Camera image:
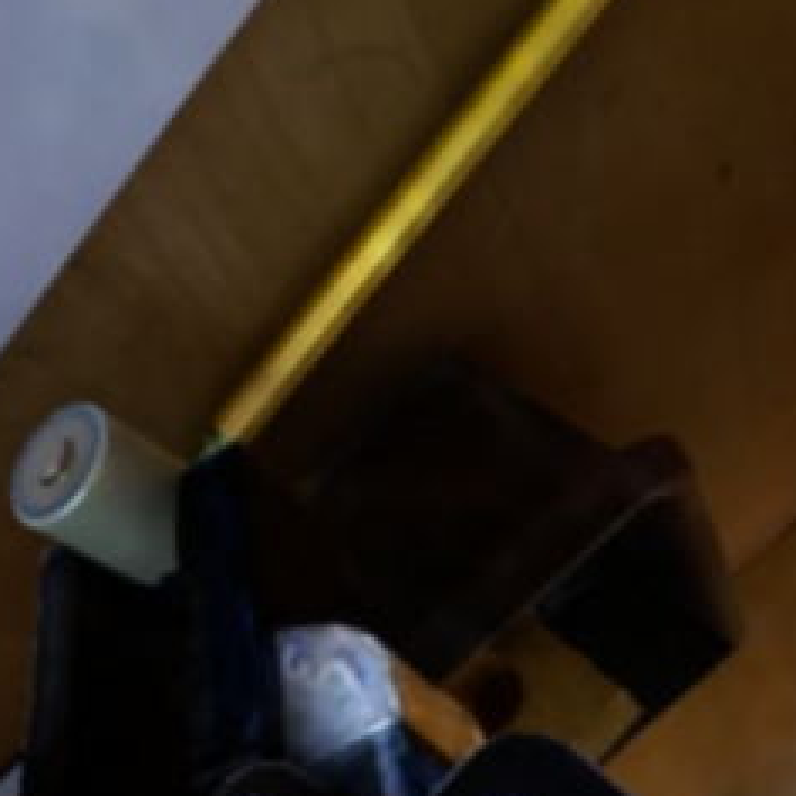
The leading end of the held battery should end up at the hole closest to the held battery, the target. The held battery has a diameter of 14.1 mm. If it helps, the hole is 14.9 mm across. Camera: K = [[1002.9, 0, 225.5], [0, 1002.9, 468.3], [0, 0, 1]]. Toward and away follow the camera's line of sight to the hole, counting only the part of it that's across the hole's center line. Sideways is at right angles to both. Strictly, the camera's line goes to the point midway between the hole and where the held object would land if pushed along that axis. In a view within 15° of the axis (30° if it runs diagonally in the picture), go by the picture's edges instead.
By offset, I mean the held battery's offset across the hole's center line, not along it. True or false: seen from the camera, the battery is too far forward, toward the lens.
False

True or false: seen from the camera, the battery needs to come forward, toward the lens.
True

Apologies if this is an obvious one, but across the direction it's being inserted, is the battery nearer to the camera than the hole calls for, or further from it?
further

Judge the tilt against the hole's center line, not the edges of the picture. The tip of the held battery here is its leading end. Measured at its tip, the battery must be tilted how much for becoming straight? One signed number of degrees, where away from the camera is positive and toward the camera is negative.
+15°

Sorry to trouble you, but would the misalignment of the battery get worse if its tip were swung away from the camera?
No

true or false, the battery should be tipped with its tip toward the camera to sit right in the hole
false
